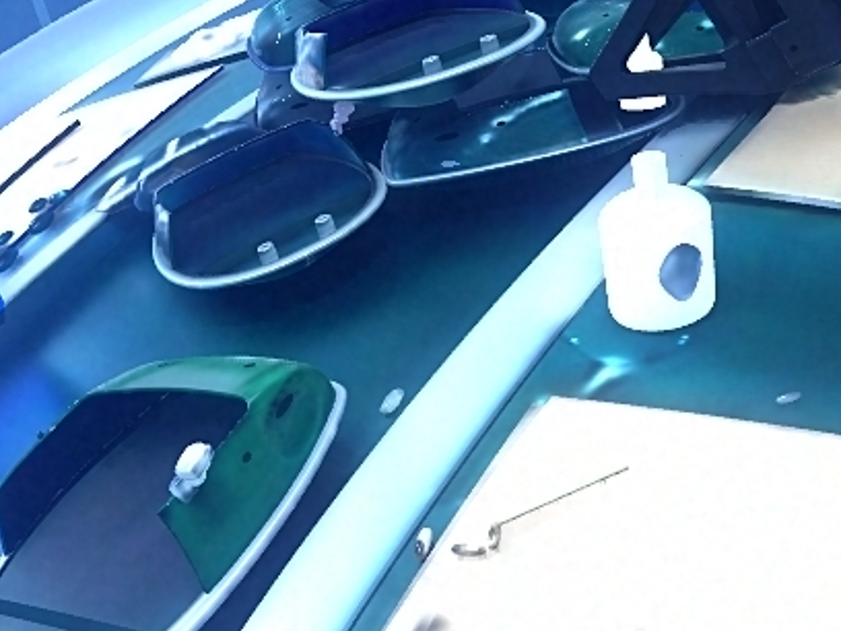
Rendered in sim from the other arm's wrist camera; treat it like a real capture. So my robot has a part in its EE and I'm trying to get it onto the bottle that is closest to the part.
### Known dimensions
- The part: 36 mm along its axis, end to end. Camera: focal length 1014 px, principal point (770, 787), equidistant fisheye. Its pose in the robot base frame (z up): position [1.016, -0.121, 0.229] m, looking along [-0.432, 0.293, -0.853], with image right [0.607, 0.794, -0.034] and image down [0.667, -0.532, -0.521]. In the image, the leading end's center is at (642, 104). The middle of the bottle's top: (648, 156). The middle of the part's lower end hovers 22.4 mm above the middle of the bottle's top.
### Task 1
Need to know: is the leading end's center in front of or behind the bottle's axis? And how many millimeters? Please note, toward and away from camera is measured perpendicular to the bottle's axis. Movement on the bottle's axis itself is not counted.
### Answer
Can't tell exactly from this view: somewhere between 1.0 mm behind and 11.0 mm behind. A closer look or another angle would help.

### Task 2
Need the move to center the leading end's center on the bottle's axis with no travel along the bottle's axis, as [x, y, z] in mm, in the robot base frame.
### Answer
[1.9, -1.5, 0.0]

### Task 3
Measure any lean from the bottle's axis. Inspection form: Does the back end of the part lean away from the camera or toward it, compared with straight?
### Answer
The back end leans 5° away from the camera.

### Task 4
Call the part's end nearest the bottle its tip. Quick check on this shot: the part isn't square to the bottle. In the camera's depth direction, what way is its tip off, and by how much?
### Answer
Toward the camera, 5°

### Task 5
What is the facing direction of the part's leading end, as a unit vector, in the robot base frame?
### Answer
[0.06, -0.06, -1.00]

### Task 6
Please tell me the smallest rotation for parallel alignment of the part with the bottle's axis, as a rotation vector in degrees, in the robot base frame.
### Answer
[3, 3, 0]

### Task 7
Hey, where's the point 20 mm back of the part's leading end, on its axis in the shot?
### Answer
(638, 56)

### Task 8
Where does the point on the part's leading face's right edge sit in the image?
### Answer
(665, 101)

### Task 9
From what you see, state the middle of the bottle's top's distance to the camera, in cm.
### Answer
42.1 cm

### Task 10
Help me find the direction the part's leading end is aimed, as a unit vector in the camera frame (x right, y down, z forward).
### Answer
[0.02, 0.59, 0.81]

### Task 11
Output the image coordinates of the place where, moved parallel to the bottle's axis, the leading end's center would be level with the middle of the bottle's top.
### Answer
(648, 154)

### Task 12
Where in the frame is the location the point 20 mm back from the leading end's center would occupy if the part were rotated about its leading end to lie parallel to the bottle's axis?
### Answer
(637, 57)

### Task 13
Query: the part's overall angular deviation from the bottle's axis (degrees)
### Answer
5°
